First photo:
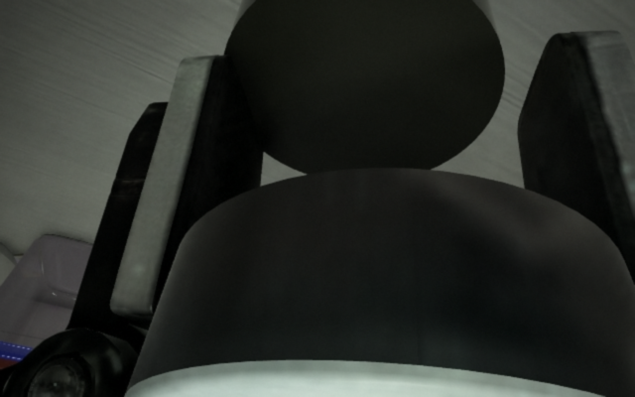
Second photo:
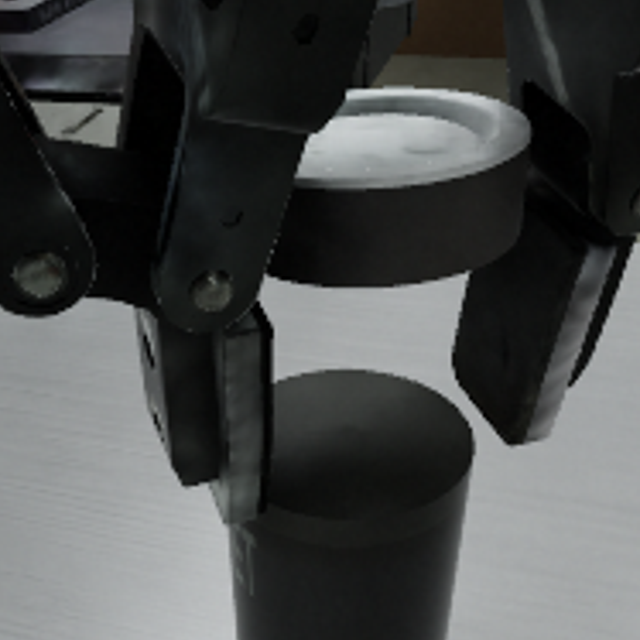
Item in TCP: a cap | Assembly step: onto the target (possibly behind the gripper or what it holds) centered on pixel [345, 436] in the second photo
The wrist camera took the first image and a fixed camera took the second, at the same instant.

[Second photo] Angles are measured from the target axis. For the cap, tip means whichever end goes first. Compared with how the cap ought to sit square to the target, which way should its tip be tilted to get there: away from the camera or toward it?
Away from the camera

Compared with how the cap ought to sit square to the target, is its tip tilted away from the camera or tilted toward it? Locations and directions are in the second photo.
Toward it

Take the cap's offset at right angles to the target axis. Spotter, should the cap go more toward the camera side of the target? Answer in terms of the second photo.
Yes

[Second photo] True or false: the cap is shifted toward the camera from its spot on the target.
False

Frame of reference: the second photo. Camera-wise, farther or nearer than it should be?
Farther

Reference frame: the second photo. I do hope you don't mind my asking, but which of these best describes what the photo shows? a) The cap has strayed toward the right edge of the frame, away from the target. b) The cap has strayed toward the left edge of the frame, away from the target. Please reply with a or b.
a

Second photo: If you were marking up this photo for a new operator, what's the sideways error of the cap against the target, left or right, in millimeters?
Right, 2.2 mm

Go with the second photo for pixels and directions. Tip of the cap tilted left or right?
Right

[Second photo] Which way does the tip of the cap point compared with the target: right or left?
Right

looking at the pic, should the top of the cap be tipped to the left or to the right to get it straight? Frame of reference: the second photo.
right
